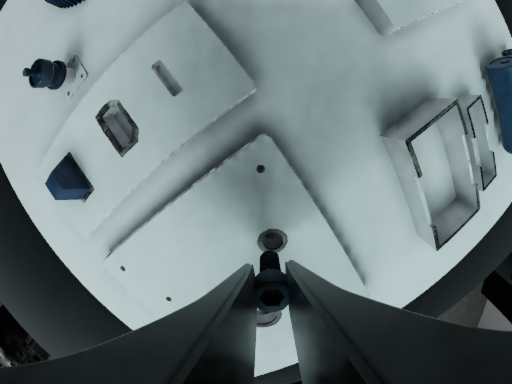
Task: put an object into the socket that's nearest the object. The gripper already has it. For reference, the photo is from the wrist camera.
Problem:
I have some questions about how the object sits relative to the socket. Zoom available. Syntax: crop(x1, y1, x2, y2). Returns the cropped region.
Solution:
crop(220, 200, 340, 320)
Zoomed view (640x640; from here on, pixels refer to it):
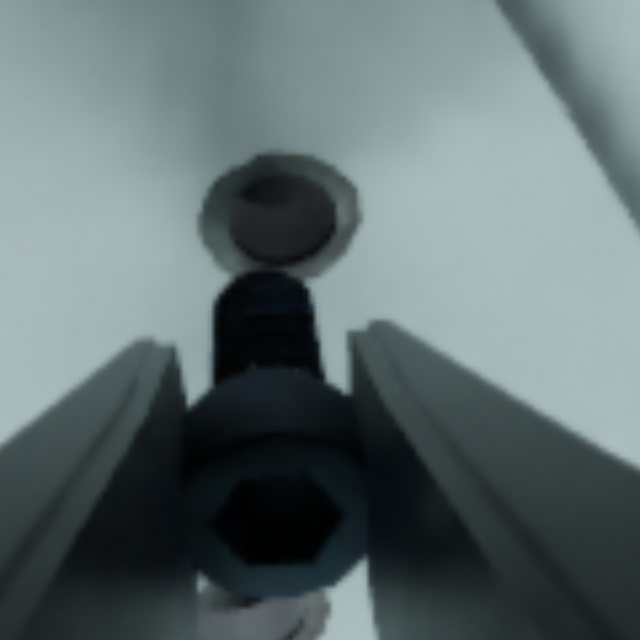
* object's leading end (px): (263, 312)
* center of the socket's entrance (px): (282, 220)
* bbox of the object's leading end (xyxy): [212, 266, 314, 356]
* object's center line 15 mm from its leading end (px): (269, 408)
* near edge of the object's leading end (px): (256, 266)
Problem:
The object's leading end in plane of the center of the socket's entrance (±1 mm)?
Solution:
no
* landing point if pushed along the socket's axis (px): (258, 270)
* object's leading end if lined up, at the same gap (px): (289, 260)
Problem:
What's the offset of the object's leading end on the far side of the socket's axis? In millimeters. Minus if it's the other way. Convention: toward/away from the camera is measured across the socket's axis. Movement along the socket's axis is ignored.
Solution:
4.5
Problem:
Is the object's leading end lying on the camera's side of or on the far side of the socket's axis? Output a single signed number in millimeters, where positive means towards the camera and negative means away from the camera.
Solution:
-4.5
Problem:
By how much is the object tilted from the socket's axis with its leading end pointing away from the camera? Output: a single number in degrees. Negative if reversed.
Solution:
9
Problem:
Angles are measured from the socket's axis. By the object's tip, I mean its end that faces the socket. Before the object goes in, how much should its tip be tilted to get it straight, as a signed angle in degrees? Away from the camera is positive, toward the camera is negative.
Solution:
-9°
